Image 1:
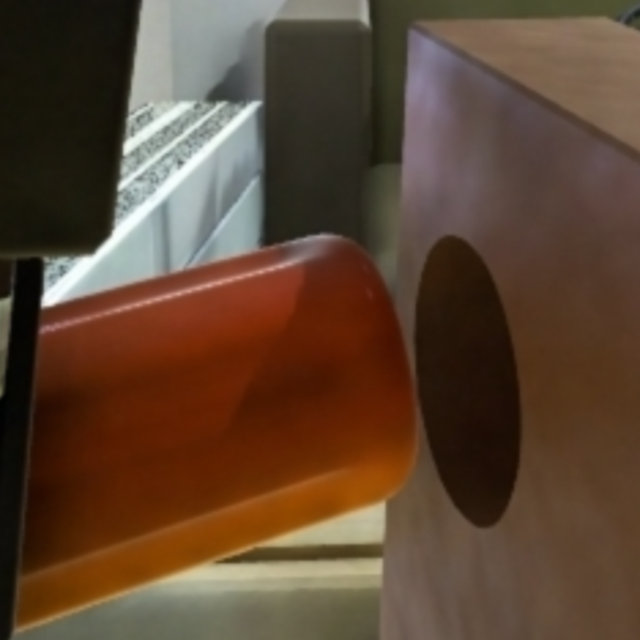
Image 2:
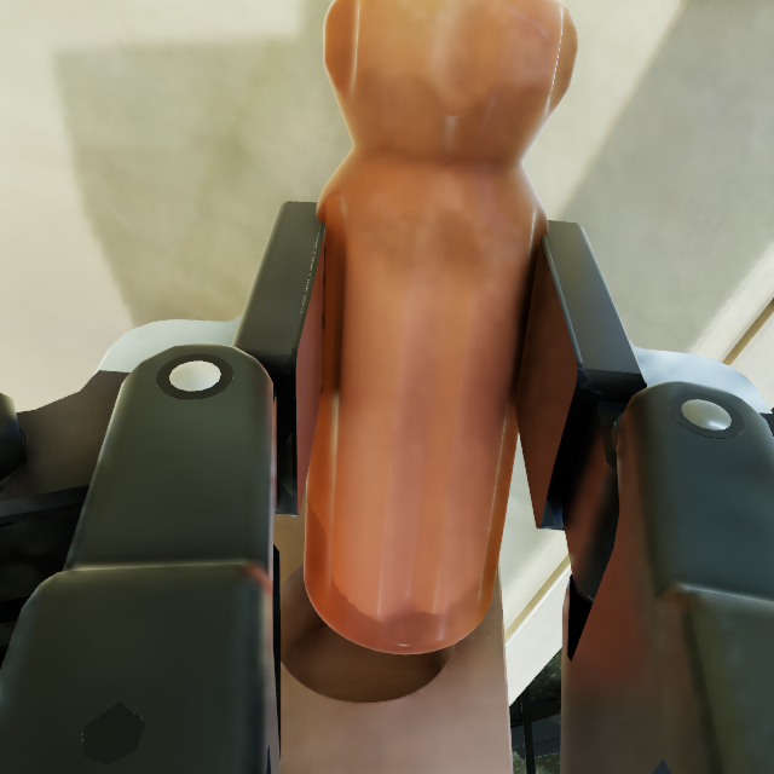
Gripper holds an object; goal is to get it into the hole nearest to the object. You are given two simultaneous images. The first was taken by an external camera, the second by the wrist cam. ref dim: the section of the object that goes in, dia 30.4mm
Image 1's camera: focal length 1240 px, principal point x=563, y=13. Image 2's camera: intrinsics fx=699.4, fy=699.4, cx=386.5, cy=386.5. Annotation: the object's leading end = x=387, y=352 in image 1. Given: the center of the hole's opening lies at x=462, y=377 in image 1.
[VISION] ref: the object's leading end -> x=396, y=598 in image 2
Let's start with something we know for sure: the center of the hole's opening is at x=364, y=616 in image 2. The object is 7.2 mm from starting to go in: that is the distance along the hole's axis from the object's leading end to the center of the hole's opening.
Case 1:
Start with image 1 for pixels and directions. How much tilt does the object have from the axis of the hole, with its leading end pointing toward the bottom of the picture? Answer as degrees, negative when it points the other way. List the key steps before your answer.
Leading end at x=387, y=352
30 mm back along its center line: x=115, y=433
If it were straight, that would be at x=111, y=392
The difference has a component of 41.8 px toward the bottom of the picture
At about 9.9 px/mm, that's 41.8 / 9.9 = 4.2 mm
Its rear end leans asin(4.2 / 30) = 8° that way, so its leading end points toward the top of the picture
=> -8
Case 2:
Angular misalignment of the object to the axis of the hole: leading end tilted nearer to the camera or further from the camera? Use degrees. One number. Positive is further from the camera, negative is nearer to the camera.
-6
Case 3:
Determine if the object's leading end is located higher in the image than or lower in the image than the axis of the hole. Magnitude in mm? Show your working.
Leading end at x=387, y=352, hole at x=462, y=377
Gap along the axis ≈ 7.2 mm
Pushed straight in, it lands at x=446, y=344
Its miss has a component of 35.5 px toward the top of the picture
Scale that way ≈ 8.93 px/mm
Offset = 35.5 / 8.93 = 4.0 mm
=> Higher, 4.0 mm
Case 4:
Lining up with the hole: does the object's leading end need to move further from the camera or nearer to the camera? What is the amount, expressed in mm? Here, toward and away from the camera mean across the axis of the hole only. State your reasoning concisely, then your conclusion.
Image 1: leading end at x=387, y=352, hole at x=462, y=377
Image 2: leading end at x=396, y=598, hole at x=364, y=616
Let g be the gap along the axis, d the offset away from image 1's camera, and s the offset downward in image 1
s ≈ -4.0 mm
In image 1 it looks 8.1 mm out along the axis: 0.94 g + 0.35 d + 0.01 s = 8.1
In image 2 it looks 5.2 mm across the axis (right is positive): 0.92 d - 0.39 s = 5.2
Solving: g = 7.2 mm, d = 4.0 mm
=> Nearer, 4.0 mm
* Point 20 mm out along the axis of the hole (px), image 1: x=288, y=405
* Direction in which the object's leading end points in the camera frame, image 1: [0.90, -0.18, 0.39]
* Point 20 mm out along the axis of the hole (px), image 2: x=366, y=532
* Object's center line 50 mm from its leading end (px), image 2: x=426, y=305
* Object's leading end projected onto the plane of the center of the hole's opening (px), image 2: x=394, y=627
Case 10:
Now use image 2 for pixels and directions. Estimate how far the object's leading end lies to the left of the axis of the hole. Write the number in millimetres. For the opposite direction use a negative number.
-5.3
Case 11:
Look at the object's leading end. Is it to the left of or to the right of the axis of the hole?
Right
